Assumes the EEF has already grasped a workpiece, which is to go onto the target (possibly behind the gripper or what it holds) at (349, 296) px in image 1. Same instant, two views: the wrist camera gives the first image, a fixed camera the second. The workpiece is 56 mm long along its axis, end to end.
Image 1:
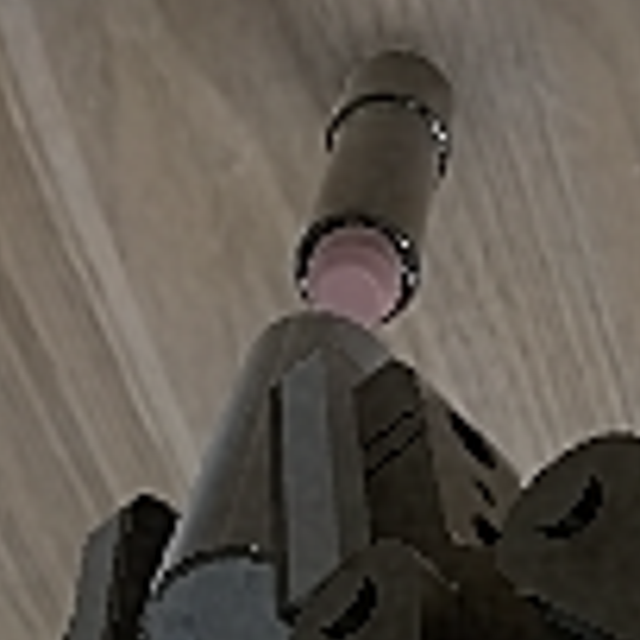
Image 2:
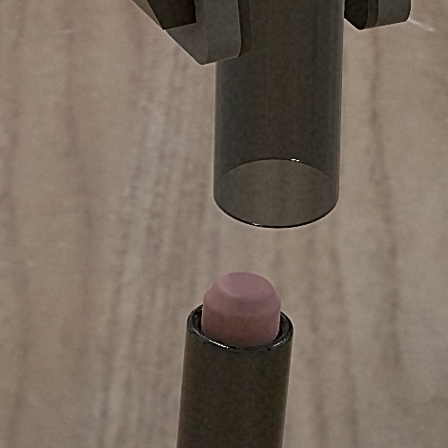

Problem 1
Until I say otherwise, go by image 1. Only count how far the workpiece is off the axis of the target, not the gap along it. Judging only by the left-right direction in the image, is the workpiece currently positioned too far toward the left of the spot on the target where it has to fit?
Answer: Yes
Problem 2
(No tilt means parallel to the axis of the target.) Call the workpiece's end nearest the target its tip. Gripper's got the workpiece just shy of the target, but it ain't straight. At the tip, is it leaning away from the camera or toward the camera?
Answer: Away
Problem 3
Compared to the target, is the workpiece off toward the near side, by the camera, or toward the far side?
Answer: Toward the far side, 5.7 mm.
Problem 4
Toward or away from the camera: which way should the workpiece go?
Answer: Toward the camera
